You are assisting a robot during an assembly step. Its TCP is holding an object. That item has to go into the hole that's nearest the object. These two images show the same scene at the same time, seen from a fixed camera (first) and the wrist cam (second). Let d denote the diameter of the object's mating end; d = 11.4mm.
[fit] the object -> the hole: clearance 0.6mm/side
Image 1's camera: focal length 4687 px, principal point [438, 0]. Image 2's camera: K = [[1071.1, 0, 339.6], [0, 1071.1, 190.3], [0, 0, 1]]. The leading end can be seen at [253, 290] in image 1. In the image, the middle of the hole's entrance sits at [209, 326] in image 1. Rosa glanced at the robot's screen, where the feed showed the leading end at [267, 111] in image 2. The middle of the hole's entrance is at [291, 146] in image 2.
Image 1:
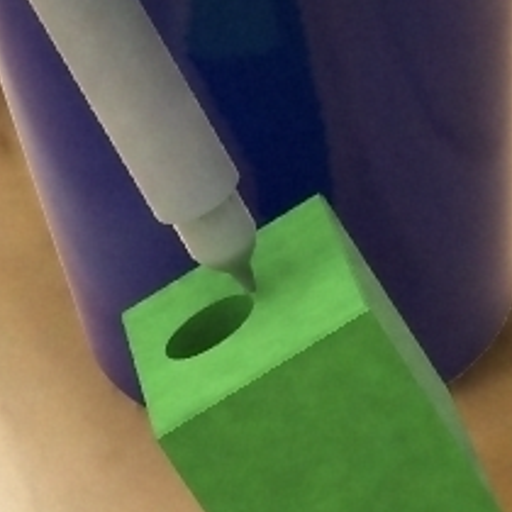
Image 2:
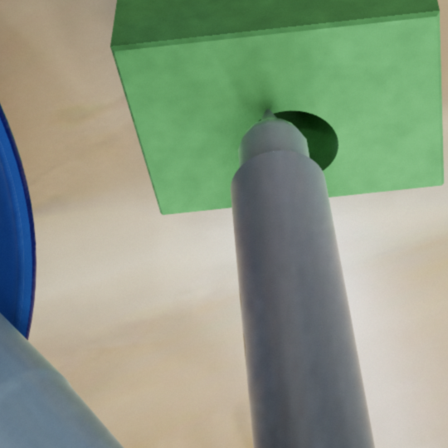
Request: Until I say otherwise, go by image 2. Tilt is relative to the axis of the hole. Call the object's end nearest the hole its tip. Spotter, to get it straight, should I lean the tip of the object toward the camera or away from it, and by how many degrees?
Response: Toward the camera, 4°
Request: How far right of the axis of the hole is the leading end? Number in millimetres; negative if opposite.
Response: -2.9
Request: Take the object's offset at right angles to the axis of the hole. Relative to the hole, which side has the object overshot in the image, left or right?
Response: Left
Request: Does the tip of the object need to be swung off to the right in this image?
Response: Yes.
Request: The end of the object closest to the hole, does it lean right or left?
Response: It leans left.
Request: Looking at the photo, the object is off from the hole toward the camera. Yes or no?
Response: Yes
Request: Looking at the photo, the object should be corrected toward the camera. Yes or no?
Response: No
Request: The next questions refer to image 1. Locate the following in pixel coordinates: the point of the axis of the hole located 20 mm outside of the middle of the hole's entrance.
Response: [125, 199]
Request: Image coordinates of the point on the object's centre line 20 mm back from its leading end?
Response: [179, 162]
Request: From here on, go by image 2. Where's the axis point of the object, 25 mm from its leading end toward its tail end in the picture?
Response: [286, 245]
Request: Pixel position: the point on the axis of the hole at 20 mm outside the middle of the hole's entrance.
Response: [296, 258]
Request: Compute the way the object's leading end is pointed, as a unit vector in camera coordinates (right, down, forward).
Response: [-0.13, -0.66, 0.74]
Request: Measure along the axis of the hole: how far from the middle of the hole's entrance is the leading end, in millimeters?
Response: 0.2 mm
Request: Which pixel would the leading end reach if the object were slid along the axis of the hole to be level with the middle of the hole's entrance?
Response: [267, 110]
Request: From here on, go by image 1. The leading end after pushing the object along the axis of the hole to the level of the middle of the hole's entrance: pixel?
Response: [253, 291]
